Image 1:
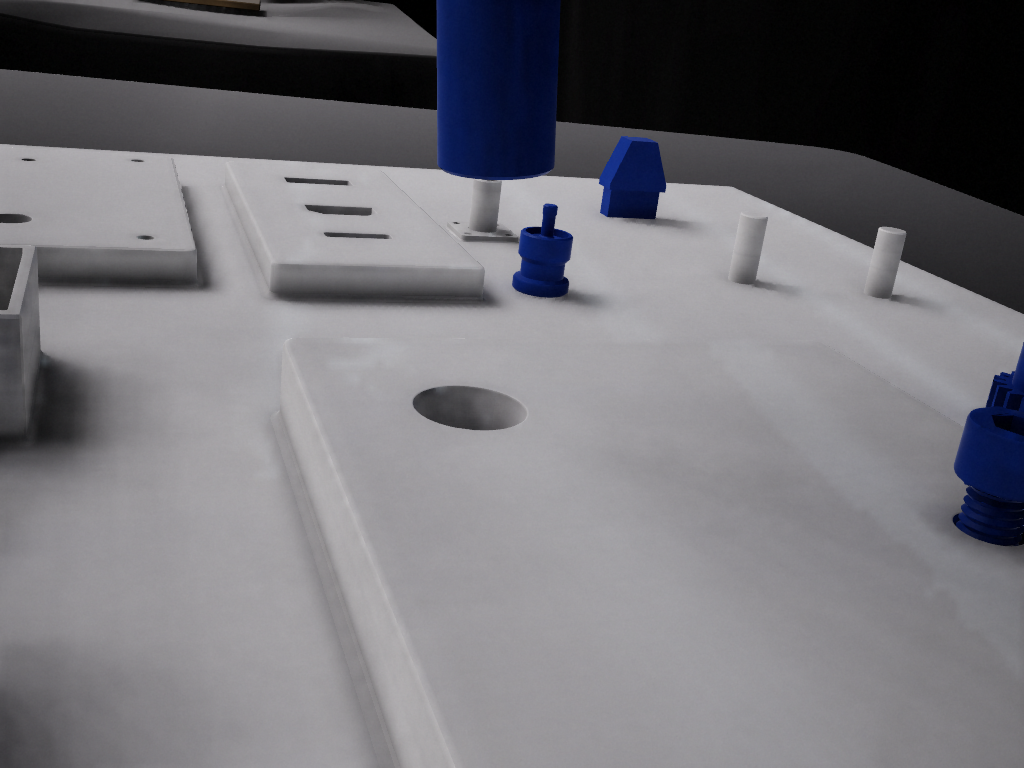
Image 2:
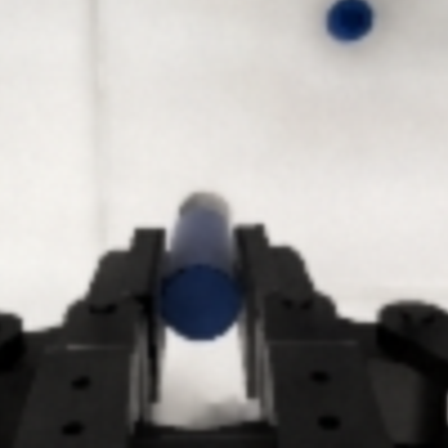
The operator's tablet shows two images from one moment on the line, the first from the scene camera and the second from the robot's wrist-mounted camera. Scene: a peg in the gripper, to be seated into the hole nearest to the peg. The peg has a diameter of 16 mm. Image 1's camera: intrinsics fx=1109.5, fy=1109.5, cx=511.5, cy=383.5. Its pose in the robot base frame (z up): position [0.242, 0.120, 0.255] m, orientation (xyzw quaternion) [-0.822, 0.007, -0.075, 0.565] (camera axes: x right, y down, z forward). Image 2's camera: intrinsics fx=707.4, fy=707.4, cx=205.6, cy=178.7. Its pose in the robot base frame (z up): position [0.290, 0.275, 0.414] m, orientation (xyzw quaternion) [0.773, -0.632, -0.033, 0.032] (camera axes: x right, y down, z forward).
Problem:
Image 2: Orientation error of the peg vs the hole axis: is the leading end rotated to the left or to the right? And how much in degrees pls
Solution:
Left, 1°
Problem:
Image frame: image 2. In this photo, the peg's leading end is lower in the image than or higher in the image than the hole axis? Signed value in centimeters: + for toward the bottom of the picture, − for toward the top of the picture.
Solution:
0.0
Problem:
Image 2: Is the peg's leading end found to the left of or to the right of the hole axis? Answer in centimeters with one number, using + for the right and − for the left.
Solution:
0.0
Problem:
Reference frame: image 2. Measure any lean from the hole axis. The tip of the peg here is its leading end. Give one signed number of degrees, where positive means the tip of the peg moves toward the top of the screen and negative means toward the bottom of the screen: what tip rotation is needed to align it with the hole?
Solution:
-6
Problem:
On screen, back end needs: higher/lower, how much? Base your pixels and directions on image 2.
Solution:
Higher, 6°
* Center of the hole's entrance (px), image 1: (470, 406)
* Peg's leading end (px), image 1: (495, 168)
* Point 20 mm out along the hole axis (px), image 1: (484, 276)
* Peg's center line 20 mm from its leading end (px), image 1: (498, 14)
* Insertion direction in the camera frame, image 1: [-0.12, 0.93, 0.35]
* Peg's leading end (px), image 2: (201, 236)
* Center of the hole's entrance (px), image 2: (204, 217)
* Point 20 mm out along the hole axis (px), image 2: (204, 227)
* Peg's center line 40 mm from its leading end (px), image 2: (200, 288)
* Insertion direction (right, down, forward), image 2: [0.01, -0.09, 1.00]
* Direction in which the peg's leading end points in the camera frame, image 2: [0.00, -0.19, 0.98]
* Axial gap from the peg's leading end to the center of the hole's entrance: 3.5 cm
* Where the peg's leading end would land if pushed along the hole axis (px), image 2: (203, 217)
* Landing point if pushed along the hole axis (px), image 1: (469, 405)
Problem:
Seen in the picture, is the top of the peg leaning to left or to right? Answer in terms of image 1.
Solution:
left
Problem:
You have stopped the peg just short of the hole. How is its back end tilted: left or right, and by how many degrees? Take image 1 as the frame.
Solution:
Left, 5°
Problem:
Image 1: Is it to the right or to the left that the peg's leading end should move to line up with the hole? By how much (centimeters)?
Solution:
0.0 cm
